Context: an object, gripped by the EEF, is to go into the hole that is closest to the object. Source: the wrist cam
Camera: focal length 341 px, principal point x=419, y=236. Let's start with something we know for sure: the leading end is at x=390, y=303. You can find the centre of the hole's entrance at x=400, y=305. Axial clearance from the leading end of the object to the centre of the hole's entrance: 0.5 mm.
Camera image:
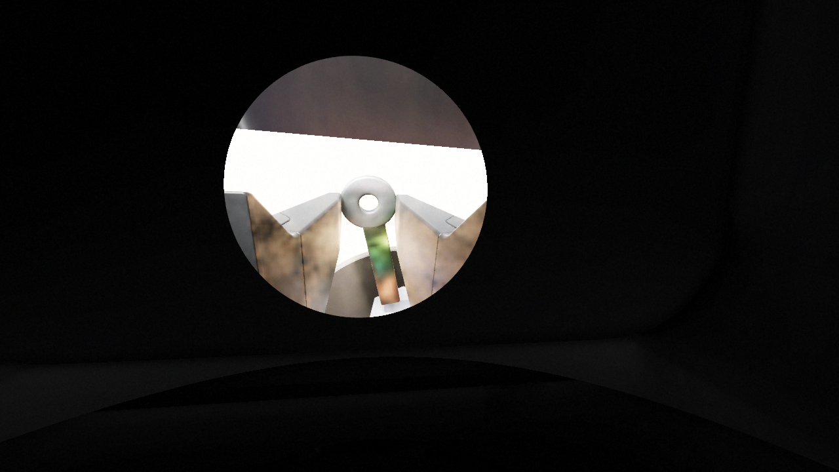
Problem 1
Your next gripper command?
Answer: Swing the object's back end 3.0 deg to the far side, pivoting on its leading end. Turn it 10.4 deg clockwise, as seen from its back end. Move the object 3.7 mm right and 2.4 mm to the near side. Then slide it straight in.
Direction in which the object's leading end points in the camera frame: [0.13, 0.86, 0.49]
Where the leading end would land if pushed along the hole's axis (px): x=391, y=304
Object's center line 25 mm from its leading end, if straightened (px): x=380, y=250
